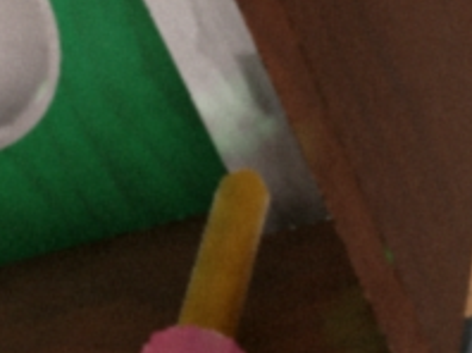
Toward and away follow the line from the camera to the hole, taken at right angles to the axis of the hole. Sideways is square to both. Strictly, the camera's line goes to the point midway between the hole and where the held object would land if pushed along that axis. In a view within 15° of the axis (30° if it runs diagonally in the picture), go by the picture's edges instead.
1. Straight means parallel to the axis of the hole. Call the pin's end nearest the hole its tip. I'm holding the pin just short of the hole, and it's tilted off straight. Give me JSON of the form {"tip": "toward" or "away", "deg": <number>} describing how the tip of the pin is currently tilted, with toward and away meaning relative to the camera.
{"tip": "toward", "deg": 7}
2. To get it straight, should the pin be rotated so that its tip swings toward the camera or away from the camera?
Away from the camera
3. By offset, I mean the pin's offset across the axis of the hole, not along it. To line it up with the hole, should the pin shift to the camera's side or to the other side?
the camera's side
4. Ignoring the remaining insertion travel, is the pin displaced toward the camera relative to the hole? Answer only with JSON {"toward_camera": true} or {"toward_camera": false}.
{"toward_camera": false}
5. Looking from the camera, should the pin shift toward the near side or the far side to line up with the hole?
Near side
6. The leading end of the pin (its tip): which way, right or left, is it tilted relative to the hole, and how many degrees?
Left, 5°
